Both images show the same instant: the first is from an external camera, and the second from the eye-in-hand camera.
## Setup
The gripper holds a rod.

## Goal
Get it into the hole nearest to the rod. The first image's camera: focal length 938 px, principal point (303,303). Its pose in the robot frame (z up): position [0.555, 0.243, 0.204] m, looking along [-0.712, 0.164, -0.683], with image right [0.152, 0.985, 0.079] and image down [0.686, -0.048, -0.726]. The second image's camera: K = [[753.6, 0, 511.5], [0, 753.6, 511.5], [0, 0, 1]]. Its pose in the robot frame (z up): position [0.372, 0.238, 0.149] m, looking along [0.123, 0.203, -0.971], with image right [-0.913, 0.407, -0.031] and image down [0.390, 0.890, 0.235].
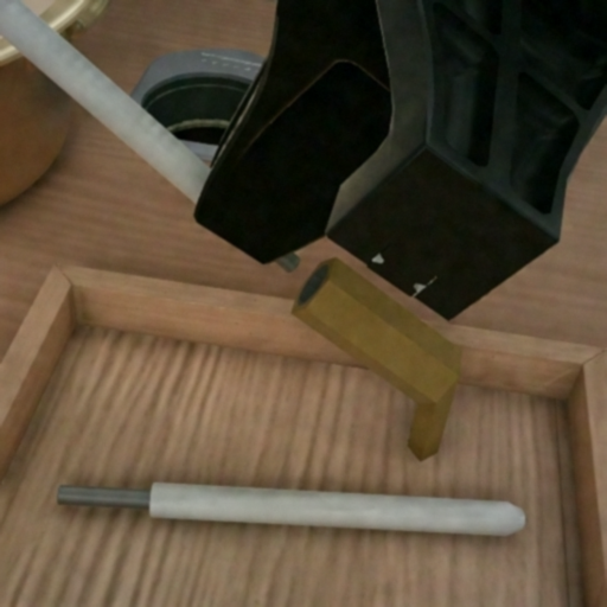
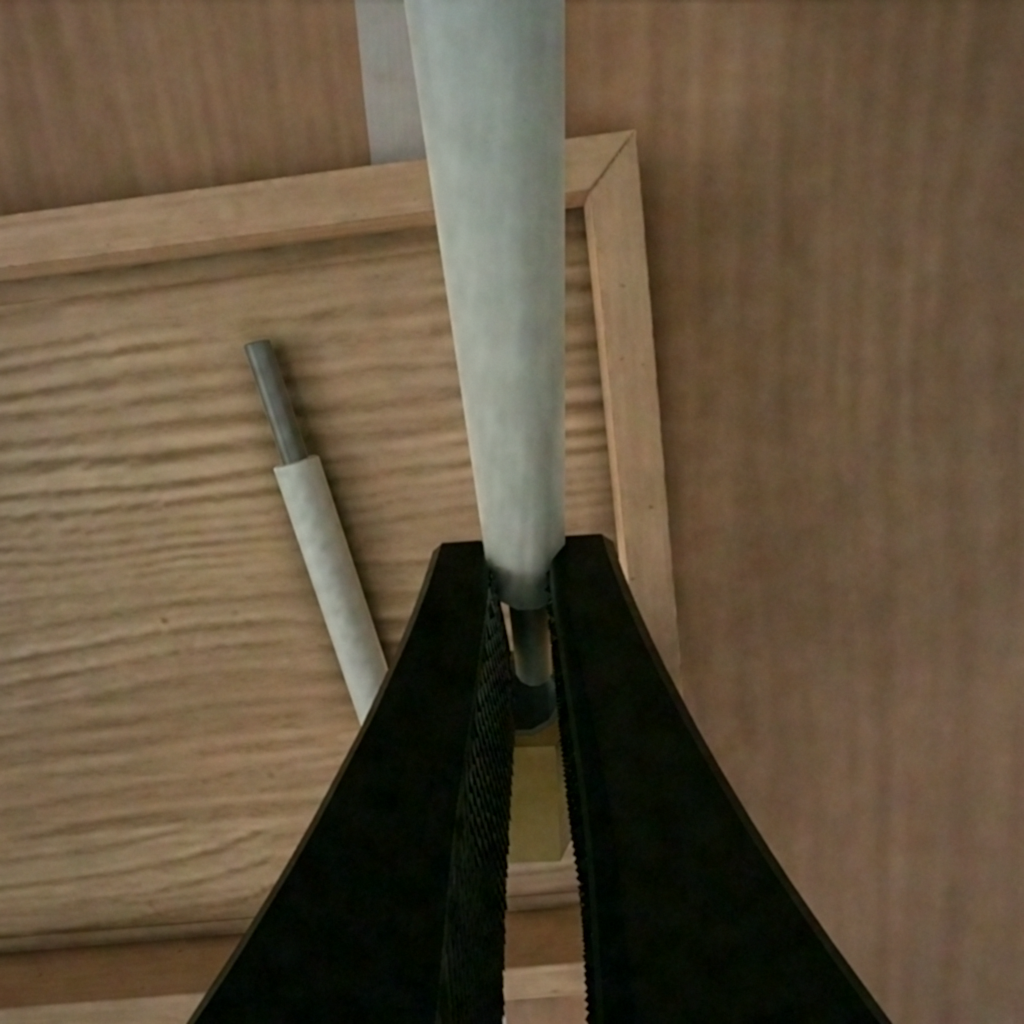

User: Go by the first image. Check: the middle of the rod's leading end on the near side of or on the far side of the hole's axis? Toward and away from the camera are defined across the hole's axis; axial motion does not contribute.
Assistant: Far side
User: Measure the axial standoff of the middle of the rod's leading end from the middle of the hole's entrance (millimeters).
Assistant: 6 mm
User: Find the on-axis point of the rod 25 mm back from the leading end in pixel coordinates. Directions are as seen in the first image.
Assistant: (215,197)
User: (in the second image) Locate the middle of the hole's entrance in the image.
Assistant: (521,696)
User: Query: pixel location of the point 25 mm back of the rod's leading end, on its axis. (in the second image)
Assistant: (526,563)
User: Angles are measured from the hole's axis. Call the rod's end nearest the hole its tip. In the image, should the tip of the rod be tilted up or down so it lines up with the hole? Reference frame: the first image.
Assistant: up
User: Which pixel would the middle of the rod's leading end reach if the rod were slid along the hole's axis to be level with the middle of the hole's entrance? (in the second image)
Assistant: (535,694)
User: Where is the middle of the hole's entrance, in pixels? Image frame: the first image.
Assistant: (312,285)
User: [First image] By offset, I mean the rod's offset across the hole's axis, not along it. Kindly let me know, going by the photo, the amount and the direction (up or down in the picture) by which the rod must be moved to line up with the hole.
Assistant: Down, 1 mm
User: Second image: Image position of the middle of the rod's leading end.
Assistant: (534,670)
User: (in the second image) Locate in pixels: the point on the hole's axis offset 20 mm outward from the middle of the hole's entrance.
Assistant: (512,608)
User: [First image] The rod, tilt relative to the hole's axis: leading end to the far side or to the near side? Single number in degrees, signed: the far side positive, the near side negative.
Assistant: 3.6
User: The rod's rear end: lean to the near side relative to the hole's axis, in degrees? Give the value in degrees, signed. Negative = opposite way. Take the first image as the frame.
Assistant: 3.6
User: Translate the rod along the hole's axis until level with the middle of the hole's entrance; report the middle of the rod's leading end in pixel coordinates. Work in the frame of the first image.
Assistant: (313,280)
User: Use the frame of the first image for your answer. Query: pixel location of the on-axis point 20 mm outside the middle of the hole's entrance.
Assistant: (245,236)
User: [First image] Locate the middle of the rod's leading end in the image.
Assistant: (294,265)
